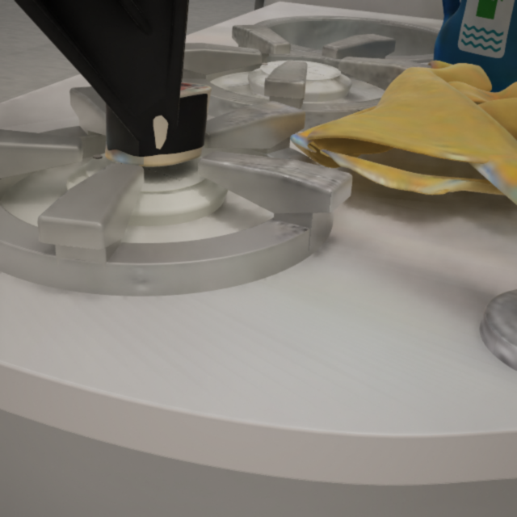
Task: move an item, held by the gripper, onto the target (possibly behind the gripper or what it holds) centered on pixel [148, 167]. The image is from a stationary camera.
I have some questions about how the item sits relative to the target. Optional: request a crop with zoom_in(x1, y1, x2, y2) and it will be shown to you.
zoom_in(0, 40, 220, 260)
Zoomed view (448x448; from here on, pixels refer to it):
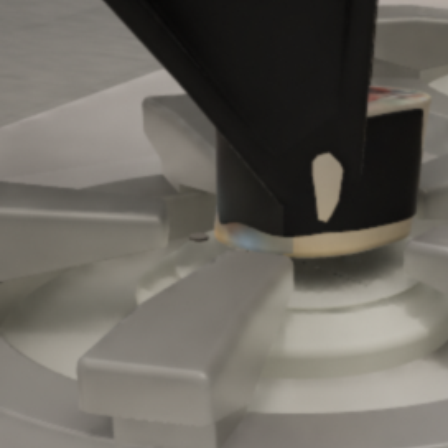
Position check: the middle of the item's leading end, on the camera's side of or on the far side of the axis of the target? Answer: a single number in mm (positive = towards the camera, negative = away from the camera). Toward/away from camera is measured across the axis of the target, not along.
1.1
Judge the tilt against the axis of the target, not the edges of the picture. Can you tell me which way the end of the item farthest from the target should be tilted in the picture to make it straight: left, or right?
Right
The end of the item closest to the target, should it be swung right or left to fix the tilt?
It should be swung left.
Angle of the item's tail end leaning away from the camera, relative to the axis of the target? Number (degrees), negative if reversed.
7
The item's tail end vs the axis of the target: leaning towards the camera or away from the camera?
Away
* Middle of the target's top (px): (303, 258)
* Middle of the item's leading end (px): (313, 238)
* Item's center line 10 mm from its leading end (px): (310, 178)
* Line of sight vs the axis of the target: 70°
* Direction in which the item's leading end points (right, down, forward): [0.01, 0.94, 0.34]
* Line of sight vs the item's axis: 78°
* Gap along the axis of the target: 4.0 mm
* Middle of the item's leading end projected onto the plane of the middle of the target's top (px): (314, 260)
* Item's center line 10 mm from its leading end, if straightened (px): (313, 180)
